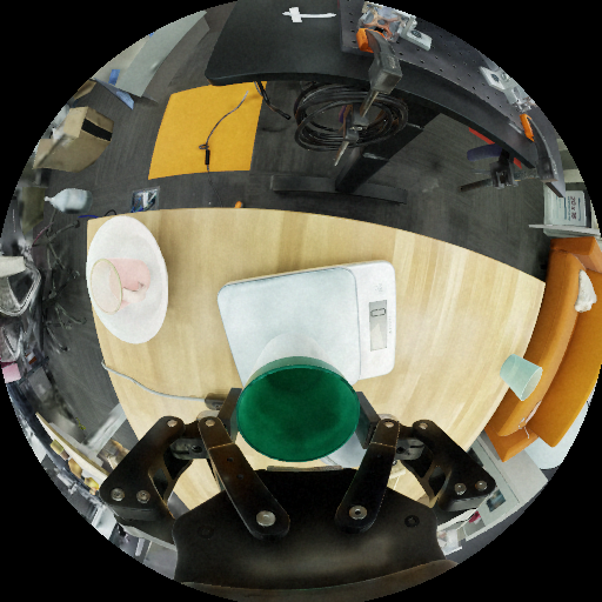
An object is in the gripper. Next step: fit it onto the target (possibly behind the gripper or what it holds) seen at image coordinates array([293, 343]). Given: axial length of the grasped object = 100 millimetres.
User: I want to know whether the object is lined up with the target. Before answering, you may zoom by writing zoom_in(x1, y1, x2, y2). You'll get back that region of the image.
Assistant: zoom_in(100, 160, 420, 480)
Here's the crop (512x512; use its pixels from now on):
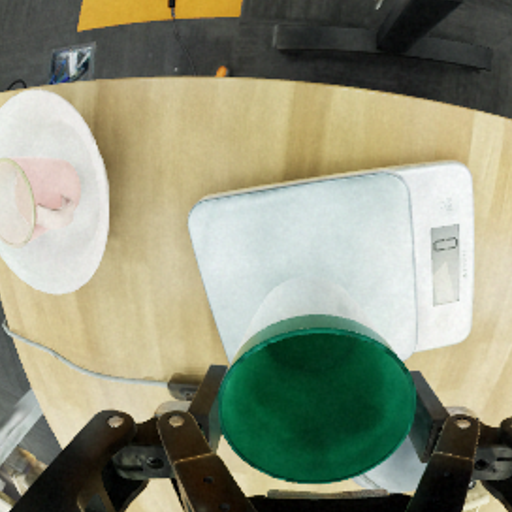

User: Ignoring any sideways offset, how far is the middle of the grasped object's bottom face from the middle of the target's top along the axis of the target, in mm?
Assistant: Can't tell exactly from this far: about 11 to 36 mm. A closer look would settle it.

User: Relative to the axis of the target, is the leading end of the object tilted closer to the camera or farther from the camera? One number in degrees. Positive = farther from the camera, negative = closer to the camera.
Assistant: 11.5

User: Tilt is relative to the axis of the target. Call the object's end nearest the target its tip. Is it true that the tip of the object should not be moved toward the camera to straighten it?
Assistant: No

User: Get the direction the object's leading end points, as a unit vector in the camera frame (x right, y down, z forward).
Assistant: [-0.07, -0.08, 0.99]

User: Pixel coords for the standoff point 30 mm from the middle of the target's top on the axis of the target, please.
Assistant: (307, 315)

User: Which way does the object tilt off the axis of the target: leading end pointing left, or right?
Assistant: left

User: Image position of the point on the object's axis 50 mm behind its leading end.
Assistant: (312, 360)

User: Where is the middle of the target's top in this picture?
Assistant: (309, 293)

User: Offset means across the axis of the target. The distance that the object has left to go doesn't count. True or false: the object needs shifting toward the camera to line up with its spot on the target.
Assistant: True

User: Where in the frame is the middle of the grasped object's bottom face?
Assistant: (308, 324)

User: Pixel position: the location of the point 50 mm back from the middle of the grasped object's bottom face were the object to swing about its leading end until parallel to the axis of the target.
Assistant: (305, 376)

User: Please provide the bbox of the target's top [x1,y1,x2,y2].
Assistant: [181, 168, 417, 381]
